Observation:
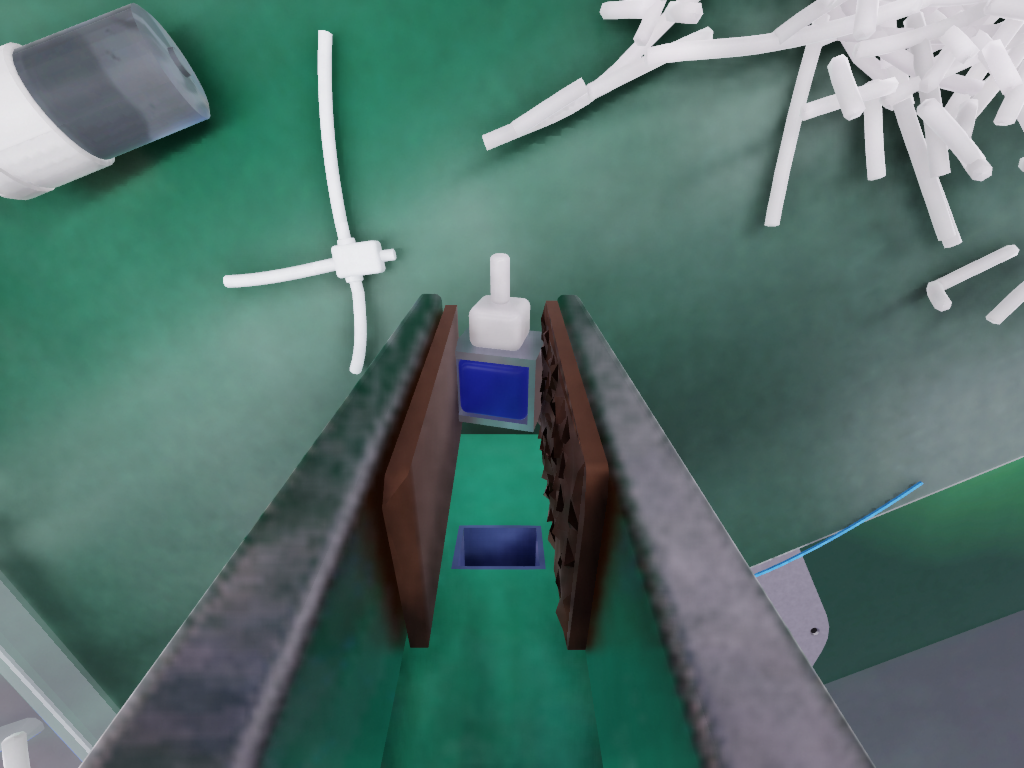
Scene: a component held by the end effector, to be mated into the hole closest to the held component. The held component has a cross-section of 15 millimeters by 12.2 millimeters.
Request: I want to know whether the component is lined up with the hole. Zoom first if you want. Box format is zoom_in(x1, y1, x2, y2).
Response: zoom_in(300, 200, 780, 680)
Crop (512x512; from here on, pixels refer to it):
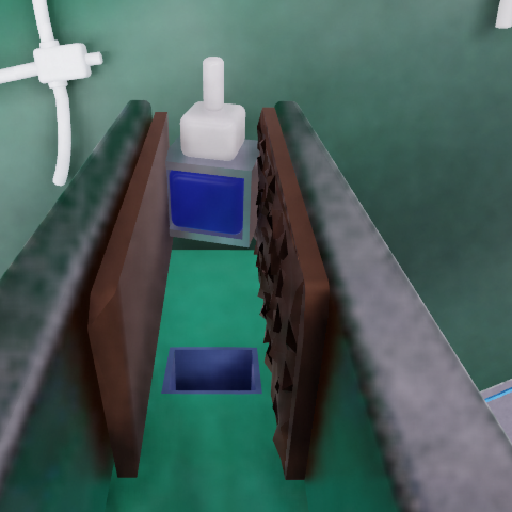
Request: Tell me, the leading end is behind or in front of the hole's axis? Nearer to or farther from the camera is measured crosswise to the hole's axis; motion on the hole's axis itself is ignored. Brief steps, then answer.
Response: Leading end at (214, 222), hole at (212, 368)
Gap along the axis ≈ 28.7 mm
Pushed straight in, it lands at (214, 363)
Its miss has a component of 5.6 px away from the viewer
Scale that way ≈ 3.15 px/mm
Offset = 5.6 / 3.15 = 1.8 mm
=> behind
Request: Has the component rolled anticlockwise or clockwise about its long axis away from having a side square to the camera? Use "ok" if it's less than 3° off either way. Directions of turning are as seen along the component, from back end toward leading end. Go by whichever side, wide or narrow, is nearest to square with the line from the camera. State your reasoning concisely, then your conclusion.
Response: Across its leading end, its midline runs from (174, 217) to (255, 228)
Square to the camera, that would run from (171, 223) to (256, 222)
So it's rolled about 15° clockwise
=> clockwise
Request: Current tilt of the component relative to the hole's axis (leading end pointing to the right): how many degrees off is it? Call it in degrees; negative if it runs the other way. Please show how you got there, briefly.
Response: Leading end at (214, 222)
20 mm back along its center line: (213, 115)
If it were straight, that would be at (214, 109)
The difference has a component of 0.5 px to the left
At about 6.16 px/mm, that's 0.5 / 6.16 = 0.1 mm
Its back end leans asin(0.1 / 20) = 0° that way
=> 0
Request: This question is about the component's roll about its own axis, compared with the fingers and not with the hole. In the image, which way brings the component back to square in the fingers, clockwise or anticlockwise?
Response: anticlockwise
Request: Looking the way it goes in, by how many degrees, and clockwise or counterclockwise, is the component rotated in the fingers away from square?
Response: It's rotated 15° clockwise away from square.
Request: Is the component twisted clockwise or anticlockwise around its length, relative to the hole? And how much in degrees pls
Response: clockwise, 14°
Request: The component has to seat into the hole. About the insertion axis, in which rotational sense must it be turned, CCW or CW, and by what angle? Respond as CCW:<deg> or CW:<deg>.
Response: CCW:14
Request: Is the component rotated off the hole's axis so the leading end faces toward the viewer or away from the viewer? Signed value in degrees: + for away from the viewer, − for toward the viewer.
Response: +13
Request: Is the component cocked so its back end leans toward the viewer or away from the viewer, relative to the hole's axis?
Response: toward
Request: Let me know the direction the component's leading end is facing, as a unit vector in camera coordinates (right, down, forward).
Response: [-0.01, 0.88, 0.48]
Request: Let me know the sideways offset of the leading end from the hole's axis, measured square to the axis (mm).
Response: 1.8 mm
